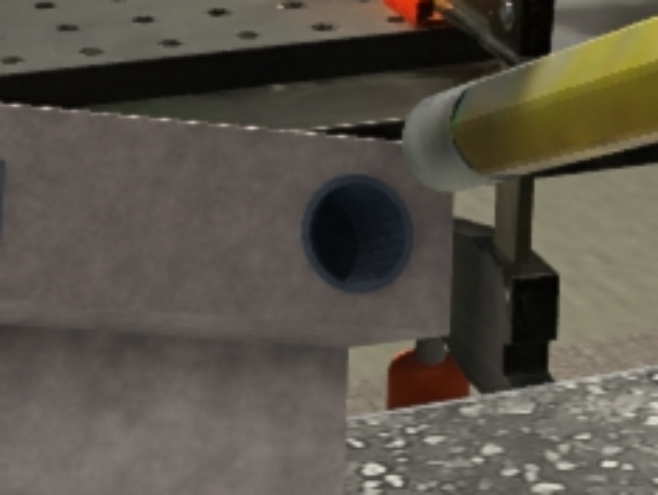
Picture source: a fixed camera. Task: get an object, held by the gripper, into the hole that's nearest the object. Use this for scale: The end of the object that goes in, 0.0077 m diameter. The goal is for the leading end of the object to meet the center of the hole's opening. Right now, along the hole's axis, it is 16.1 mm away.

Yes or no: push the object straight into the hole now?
No. Shift the object 5.1 mm down in the image and 2.2 mm towards the camera. Then slide it straight in.
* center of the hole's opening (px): [357, 233]
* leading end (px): [437, 145]
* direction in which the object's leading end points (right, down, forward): [-0.24, 0.10, 0.97]
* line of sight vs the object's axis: 22 degrees
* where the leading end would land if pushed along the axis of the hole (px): [364, 169]
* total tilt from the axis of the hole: 2 degrees
